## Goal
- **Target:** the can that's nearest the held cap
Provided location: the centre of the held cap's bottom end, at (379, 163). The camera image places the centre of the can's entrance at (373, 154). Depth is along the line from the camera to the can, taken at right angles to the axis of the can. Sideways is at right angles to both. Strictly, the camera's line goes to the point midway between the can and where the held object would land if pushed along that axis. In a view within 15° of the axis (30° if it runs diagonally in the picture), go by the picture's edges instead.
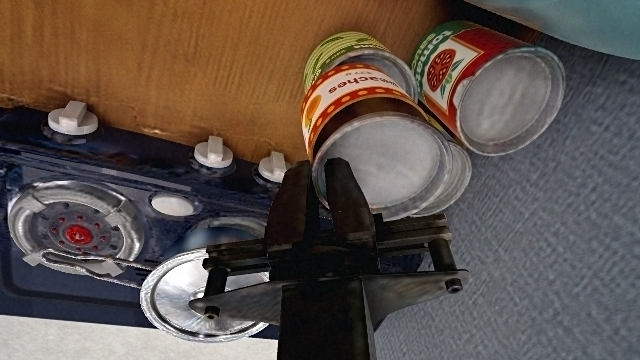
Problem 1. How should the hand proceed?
Swing the held cap's rear end 9° right and 5° towards the camera, pivoting on its leading end. Then push it straight in.
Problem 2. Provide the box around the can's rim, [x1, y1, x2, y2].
[312, 96, 432, 204]
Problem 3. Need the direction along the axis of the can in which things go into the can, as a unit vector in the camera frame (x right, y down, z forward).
[-0.14, -0.54, 0.83]
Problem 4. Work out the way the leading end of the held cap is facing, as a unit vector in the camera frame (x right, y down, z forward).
[-0.04, -0.66, 0.75]
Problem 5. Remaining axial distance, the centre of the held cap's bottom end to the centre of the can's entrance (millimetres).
9.1 mm
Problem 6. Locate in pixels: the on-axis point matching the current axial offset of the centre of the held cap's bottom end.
(377, 163)
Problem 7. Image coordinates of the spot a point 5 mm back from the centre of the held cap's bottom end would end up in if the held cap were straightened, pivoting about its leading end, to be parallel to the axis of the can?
(381, 169)
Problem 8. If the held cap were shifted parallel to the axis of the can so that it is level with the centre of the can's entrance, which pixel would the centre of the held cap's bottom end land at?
(374, 154)
